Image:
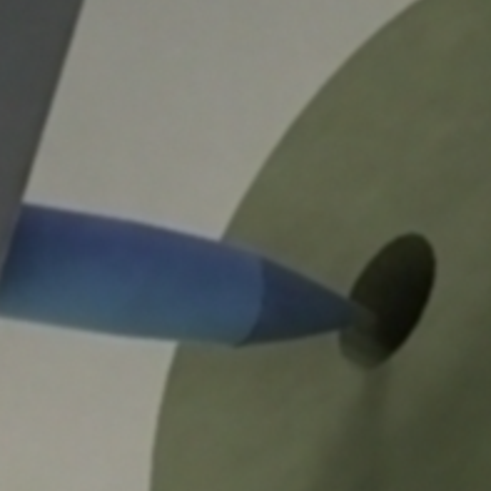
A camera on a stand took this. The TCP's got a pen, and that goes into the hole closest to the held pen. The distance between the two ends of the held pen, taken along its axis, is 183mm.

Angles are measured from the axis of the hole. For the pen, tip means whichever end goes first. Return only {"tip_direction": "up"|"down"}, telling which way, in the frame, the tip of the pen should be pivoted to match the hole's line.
{"tip_direction": "down"}
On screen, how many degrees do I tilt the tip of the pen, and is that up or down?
17°, down
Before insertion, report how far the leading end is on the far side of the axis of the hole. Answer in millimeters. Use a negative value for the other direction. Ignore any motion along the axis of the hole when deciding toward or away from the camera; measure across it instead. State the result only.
-2.3
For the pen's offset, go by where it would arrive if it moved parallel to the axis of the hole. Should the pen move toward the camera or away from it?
away
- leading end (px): x=375, y=318
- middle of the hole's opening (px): x=386, y=301
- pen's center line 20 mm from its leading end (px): x=75, y=272
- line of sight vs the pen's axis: 61°
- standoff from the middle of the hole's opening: 1.4 mm
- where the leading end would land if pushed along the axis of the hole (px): x=393, y=328
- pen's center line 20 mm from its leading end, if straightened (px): x=107, y=173
